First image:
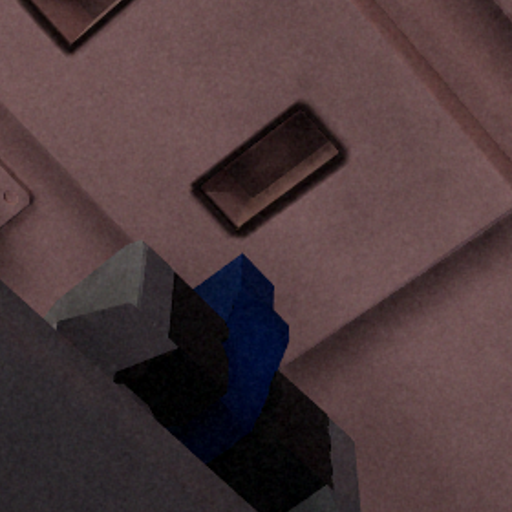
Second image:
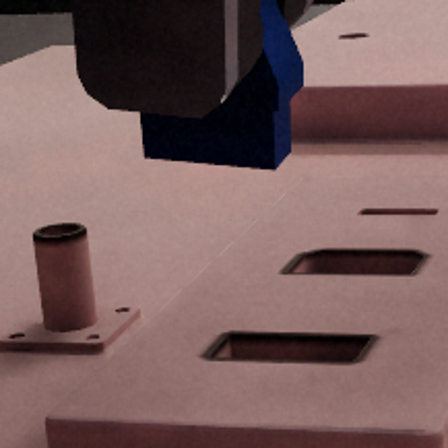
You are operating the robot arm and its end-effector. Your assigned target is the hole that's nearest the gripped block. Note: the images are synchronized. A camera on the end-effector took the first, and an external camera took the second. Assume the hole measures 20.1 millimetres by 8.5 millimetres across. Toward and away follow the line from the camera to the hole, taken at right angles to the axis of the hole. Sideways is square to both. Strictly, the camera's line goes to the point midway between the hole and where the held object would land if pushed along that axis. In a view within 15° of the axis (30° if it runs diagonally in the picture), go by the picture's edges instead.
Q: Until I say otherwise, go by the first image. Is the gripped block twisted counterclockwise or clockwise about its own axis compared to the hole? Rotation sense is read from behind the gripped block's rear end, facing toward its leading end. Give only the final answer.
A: Clockwise

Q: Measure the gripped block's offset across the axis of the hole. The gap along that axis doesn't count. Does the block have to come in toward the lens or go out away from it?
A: in

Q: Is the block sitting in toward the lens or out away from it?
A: out

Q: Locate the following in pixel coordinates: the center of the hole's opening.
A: (267, 171)

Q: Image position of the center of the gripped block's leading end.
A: (206, 307)

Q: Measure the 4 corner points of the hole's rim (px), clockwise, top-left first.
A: (196, 188), (300, 108), (340, 154), (236, 231)

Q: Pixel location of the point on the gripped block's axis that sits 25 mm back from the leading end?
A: (194, 426)

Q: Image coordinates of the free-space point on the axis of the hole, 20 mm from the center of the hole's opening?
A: (237, 235)

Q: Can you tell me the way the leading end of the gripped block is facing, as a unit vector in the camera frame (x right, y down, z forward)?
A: [0.03, -0.46, 0.88]

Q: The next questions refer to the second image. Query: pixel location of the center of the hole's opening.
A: (290, 346)

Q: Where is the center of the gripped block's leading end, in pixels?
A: (217, 154)

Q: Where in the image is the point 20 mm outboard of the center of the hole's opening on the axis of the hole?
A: (278, 203)

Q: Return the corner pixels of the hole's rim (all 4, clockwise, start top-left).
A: (229, 333), (369, 337), (354, 360), (208, 356)

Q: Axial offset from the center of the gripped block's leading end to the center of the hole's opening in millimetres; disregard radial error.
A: 27 mm

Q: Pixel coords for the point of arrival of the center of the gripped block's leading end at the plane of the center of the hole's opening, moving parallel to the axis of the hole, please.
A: (236, 354)

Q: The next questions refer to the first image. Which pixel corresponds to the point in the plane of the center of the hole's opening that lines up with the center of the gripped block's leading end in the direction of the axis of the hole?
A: (250, 213)
